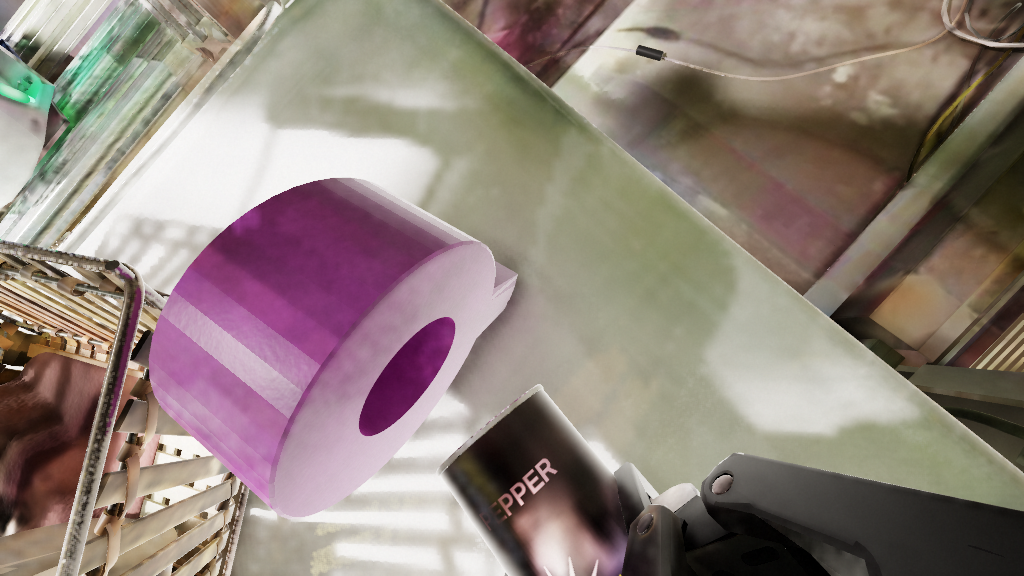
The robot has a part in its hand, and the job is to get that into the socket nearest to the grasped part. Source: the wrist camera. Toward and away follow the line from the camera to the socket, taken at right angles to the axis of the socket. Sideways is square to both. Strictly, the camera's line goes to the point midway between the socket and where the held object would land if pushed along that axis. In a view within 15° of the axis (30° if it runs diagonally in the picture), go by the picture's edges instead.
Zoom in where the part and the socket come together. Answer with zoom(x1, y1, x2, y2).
zoom(210, 56, 730, 576)
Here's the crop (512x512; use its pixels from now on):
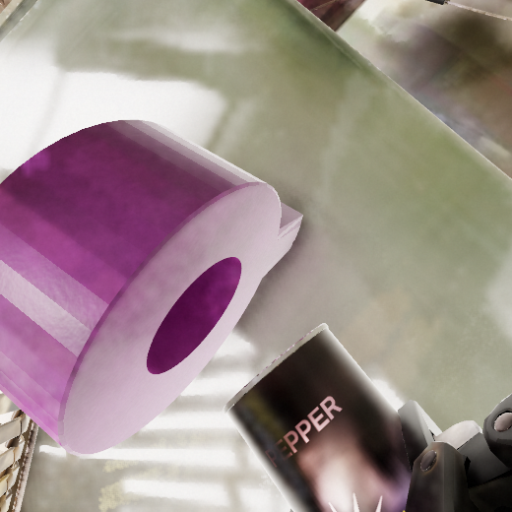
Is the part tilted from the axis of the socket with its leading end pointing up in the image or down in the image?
up
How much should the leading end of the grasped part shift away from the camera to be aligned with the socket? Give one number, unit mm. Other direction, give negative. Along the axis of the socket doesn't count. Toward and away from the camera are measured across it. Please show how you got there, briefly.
Leading end at (276,364), socket at (199,314)
Gap along the axis ≈ 28.4 mm
Pushed straight in, it lands at (210,318)
Its miss has a component of 10.7 px away from the camera
Scale that way ≈ 0.94 px/mm
Offset = 10.7 / 0.94 = 11.4 mm
Final answer: -11.4
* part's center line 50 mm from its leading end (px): (380,502)
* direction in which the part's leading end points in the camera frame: [-0.63, -0.72, 0.29]
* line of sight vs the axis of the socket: 71 degrees
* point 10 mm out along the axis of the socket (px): (224,331)
